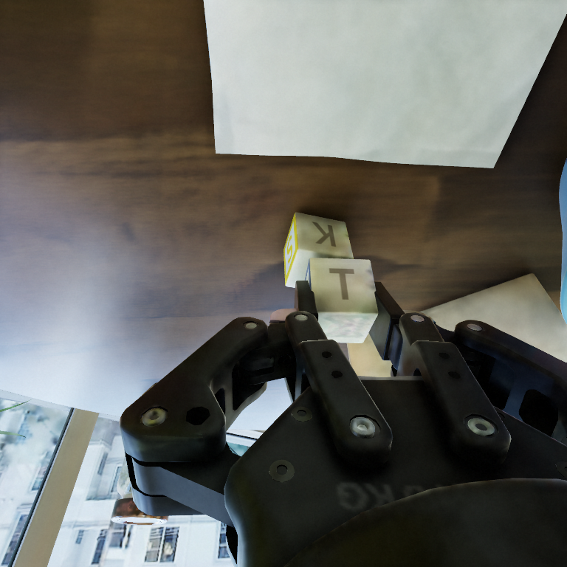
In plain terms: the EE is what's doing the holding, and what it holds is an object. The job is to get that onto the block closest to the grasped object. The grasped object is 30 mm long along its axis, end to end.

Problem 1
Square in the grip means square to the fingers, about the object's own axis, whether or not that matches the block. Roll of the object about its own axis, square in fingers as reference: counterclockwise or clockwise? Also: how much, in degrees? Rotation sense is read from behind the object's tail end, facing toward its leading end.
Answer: Clockwise, 1°

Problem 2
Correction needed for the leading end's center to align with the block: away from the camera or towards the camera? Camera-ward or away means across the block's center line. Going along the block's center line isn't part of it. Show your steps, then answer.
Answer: Leading end at (334, 276), block at (318, 273)
Gap along the axis ≈ 1.8 mm
Pushed straight on, it lands at (333, 273)
Its miss has a component of 2.1 px away from the camera
Scale that way ≈ 1.32 px/mm
Offset = 2.1 / 1.32 = 1.6 mm
So: Towards

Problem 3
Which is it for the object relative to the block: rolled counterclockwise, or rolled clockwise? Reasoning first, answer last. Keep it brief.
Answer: Across its leading end, its midline runs from (305, 275) to (362, 277)
Matched to the block, that would run from (306, 272) to (361, 279)
So it's rolled about 9° counterclockwise
So: Counterclockwise

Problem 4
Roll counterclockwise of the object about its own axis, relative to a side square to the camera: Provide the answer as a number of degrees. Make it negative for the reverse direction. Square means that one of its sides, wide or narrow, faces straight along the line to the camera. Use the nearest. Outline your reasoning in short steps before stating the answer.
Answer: Across its leading end, its midline runs from (305, 275) to (362, 277)
Square to the camera, that would run from (305, 279) to (363, 272)
So it's rolled about 15° clockwise
So: -15

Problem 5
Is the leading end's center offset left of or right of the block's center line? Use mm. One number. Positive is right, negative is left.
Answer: 7.9

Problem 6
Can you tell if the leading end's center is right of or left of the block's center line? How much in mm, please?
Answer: Right, 7.9 mm

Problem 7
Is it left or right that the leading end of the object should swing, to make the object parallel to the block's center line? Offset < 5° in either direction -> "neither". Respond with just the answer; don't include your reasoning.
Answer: neither

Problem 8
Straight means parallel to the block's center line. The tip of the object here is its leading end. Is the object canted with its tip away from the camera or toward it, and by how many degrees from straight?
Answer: Tip toward the camera, 6°

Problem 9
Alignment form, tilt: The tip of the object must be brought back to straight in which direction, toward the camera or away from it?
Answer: The tip must be brought back 6° away from the camera.
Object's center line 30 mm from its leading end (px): (340, 328)
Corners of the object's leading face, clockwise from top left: (309, 256), (370, 258), (355, 293), (301, 291)
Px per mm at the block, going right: 1.9
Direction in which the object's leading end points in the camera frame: [-0.01, -0.81, 0.58]
